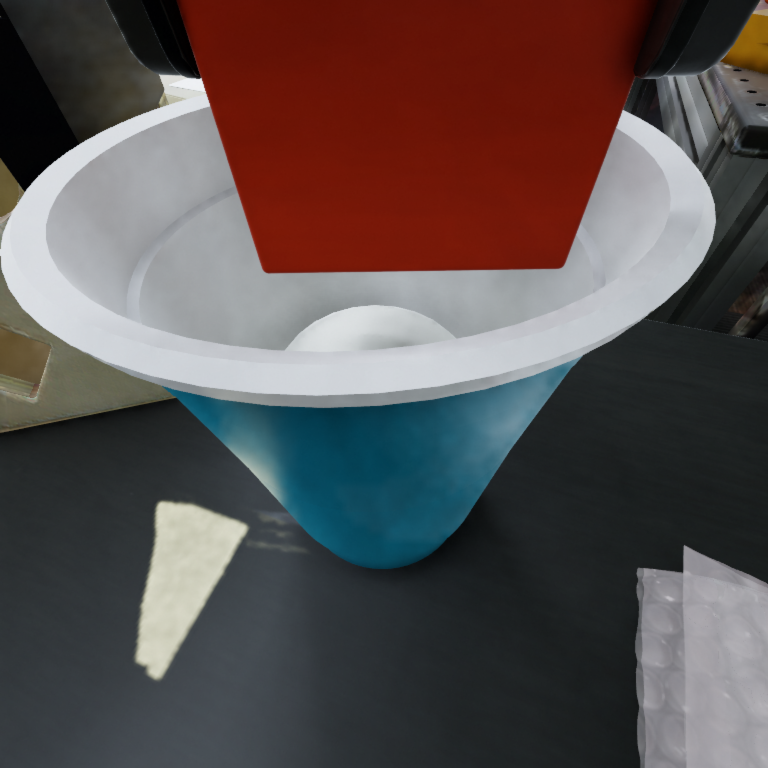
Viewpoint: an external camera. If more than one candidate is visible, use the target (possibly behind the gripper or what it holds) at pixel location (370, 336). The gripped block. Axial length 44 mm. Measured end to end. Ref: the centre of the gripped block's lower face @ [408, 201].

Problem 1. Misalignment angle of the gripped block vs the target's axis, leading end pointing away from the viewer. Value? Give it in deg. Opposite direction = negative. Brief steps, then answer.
Leading end at [408, 201]
20 mm back along its center line: [410, 60]
If it were straight, that would be at [410, 59]
The difference has a component of 0.7 px toward the viewer
At about 1.65 px/mm, that's 0.7 / 1.65 = 0.4 mm
Its upper end leans asin(0.4 / 20) = 1° that way, so its leading end points away from the viewer
=> 1

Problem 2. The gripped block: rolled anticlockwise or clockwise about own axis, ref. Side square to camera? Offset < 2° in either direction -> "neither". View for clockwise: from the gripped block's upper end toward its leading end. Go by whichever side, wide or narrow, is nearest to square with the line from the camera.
neither

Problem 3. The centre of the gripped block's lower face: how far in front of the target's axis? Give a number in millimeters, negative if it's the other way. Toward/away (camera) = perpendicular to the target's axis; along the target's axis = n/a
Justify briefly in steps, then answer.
Leading end at [408, 201], target at [370, 336]
Gap along the axis ≈ 31.6 mm
Pushed straight on, it lands at [406, 332]
Its miss has a component of 2.4 px away from the viewer
Scale that way ≈ 2.82 px/mm
Offset = 2.4 / 2.82 = 0.9 mm
=> -0.9

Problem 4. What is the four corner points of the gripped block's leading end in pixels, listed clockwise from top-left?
[306, 155], [509, 150], [564, 271], [262, 276]

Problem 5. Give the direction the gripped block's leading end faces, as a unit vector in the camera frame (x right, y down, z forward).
[0.03, 0.63, 0.77]
